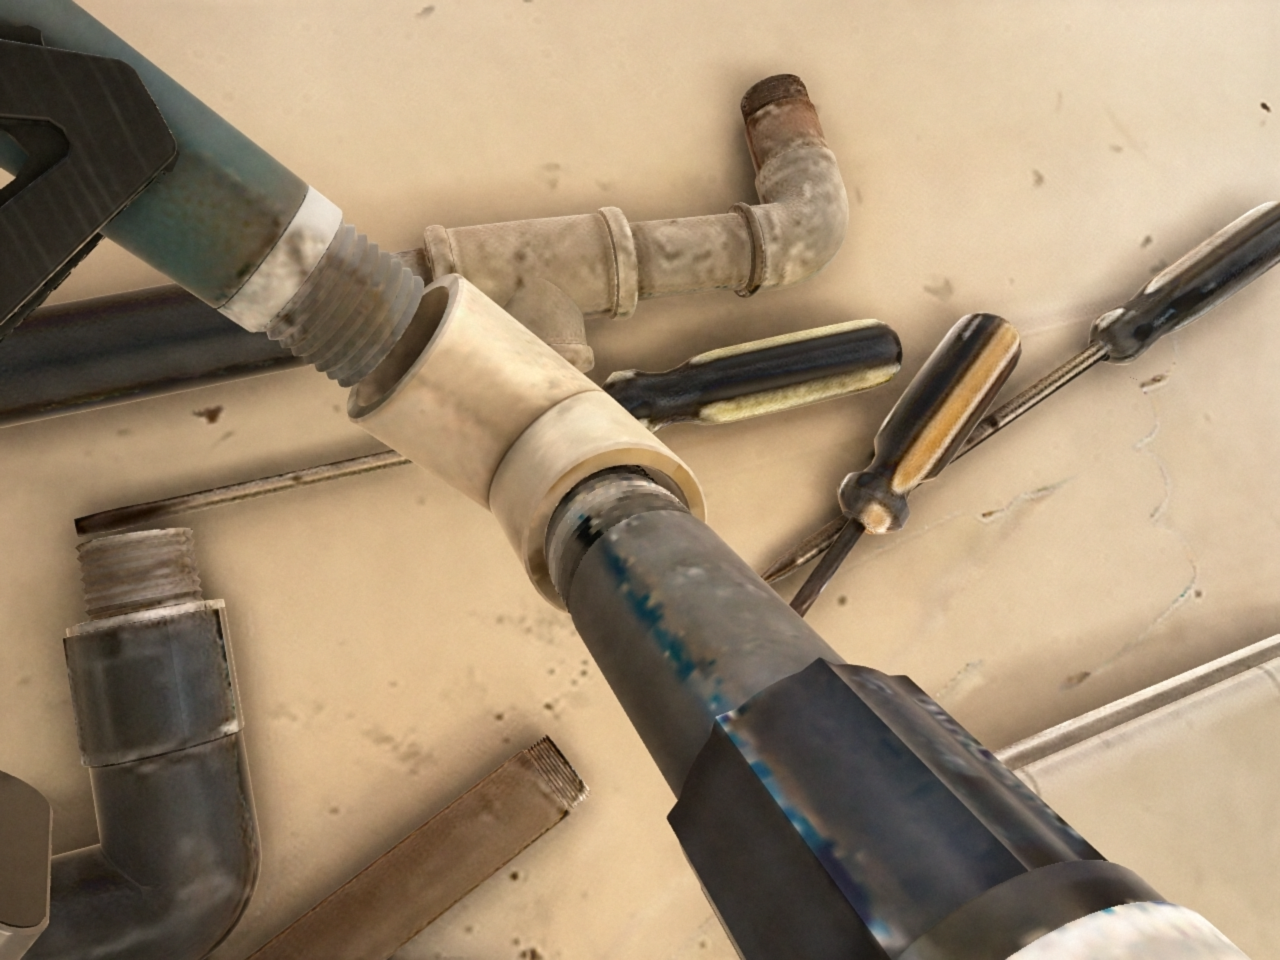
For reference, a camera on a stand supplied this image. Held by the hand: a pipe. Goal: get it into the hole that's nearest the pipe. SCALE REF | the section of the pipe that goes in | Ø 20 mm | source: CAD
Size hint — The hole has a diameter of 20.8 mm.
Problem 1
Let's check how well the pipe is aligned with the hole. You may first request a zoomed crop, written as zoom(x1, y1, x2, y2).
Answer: zoom(160, 100, 610, 550)
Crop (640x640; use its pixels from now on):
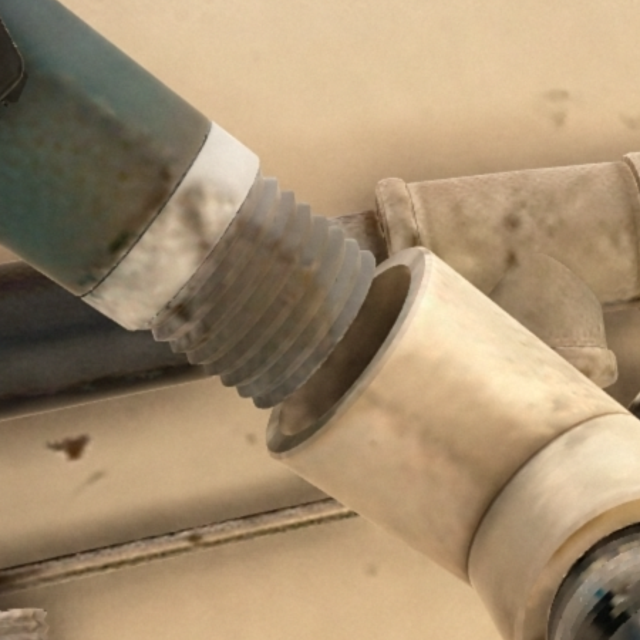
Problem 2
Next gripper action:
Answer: It's lined up and straight, so guide it straight in.
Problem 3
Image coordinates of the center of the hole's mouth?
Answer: [343, 348]
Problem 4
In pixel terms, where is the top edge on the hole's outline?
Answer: [403, 267]
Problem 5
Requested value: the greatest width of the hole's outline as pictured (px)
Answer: 200 px
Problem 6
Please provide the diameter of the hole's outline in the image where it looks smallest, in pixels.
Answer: 54 px
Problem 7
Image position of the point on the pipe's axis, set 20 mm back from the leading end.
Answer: [143, 207]
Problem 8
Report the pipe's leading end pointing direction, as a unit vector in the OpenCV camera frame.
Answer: [0.68, 0.51, 0.53]
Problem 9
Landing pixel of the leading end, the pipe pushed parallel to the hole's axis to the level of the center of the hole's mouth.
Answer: [342, 350]
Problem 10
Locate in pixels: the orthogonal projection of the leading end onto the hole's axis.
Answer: [317, 328]
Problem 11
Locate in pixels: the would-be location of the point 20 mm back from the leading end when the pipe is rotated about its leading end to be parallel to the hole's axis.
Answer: [143, 206]
